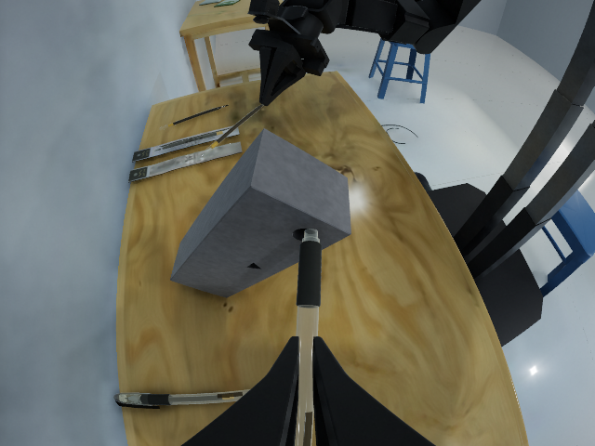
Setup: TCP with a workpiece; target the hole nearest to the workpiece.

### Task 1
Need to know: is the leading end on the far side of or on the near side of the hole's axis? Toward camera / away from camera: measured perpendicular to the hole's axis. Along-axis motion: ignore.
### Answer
Near side

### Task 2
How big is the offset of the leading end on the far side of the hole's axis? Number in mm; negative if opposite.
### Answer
-6

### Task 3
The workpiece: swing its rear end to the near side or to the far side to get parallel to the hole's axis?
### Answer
Near side

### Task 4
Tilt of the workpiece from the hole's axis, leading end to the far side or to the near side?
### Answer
Near side

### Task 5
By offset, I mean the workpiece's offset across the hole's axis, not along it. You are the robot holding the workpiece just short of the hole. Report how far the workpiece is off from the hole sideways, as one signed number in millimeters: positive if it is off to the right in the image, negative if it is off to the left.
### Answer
+3 mm

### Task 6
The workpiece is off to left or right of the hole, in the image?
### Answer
Right

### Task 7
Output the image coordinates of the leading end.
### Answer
[311, 231]

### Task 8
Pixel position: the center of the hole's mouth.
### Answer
[304, 235]

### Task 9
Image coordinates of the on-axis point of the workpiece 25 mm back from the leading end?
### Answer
[309, 280]

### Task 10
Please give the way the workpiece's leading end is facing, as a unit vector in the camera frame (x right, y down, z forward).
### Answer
[0.05, -0.90, 0.44]

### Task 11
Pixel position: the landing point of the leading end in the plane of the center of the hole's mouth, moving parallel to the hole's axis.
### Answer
[311, 228]
